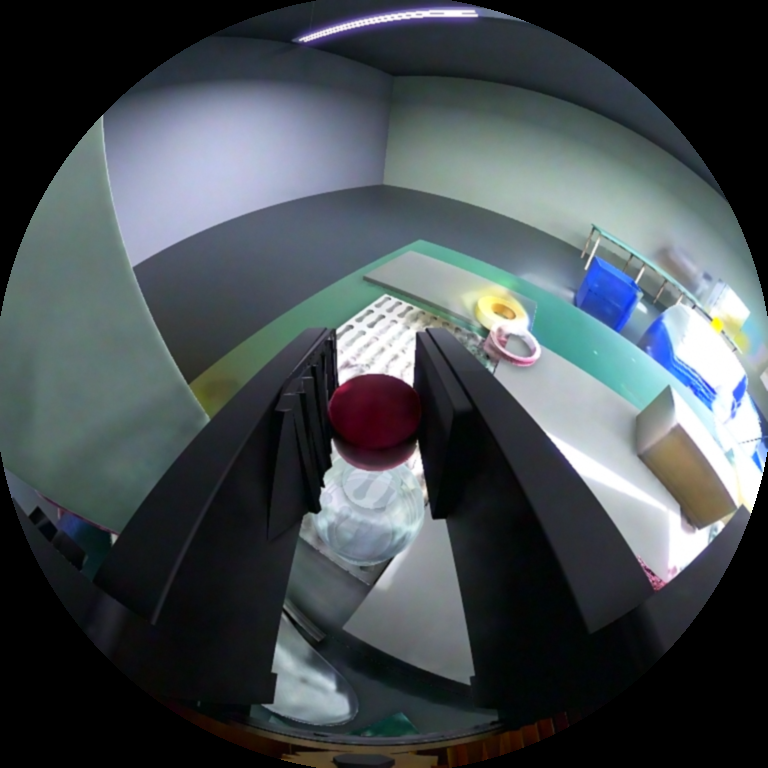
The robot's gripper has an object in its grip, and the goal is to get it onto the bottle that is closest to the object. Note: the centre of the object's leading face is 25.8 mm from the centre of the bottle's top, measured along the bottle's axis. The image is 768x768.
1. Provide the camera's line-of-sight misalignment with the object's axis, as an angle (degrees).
31 degrees

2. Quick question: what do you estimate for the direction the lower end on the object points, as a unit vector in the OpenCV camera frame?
[-0.02, 0.67, 0.74]

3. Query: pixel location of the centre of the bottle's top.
(371,480)

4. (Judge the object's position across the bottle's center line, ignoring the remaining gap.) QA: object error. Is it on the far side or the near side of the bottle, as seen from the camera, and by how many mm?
Far side, 5 mm

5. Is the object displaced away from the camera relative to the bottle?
Yes

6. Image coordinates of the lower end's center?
(375,434)

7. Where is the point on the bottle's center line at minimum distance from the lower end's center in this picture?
(376,450)

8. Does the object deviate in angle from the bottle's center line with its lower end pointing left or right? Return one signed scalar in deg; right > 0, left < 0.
+4

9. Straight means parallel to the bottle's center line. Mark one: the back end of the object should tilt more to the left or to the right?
right

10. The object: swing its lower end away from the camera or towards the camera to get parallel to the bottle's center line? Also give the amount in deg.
Away, 1 degree

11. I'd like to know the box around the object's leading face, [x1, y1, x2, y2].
[333, 401, 417, 472]

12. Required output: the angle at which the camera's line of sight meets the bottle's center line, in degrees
20 degrees
